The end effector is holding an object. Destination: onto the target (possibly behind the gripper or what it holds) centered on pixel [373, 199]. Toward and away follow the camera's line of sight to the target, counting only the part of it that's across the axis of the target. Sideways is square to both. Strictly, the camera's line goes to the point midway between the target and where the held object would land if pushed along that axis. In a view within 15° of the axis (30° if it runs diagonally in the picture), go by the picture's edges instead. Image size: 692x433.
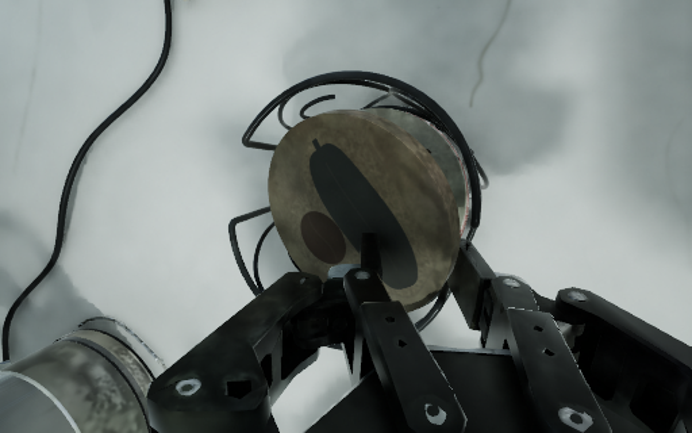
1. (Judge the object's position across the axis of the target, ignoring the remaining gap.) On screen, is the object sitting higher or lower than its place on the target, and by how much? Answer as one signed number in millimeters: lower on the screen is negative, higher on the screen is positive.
-4.2 mm
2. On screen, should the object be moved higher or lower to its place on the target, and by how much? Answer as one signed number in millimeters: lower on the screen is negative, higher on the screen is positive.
+4.2 mm
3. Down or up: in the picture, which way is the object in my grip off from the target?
down
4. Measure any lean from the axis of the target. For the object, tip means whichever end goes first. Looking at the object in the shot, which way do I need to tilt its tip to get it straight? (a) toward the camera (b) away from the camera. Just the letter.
b
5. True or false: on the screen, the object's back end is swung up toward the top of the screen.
False
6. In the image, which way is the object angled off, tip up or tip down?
Tip up
